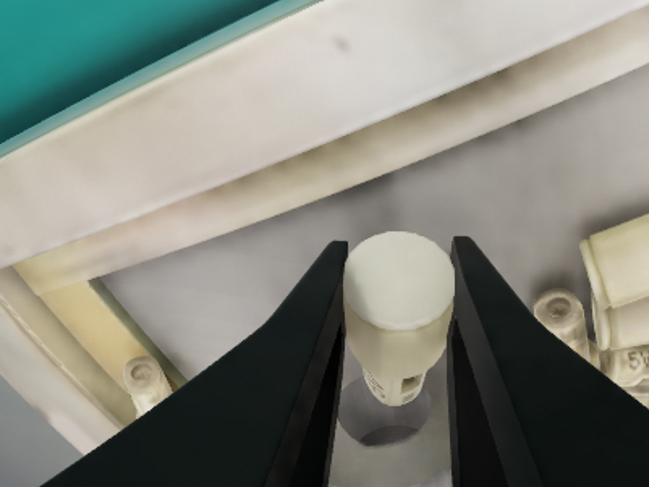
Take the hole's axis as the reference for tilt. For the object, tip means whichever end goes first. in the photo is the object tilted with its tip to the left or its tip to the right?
left
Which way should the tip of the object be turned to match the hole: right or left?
Right
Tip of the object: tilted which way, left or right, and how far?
5° to the left
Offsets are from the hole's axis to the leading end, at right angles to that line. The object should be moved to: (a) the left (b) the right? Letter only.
a
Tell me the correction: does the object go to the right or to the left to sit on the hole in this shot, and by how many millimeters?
To the left, 4 millimeters
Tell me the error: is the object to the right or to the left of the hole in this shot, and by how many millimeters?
To the right, 4 millimeters
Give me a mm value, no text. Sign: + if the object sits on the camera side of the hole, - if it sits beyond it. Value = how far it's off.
-1
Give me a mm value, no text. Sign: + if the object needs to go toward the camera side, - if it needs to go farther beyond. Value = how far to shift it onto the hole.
1
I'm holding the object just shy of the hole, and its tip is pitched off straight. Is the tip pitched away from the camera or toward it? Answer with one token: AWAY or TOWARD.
AWAY
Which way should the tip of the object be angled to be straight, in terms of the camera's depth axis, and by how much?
Toward the camera, 19°
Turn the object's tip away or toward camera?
toward
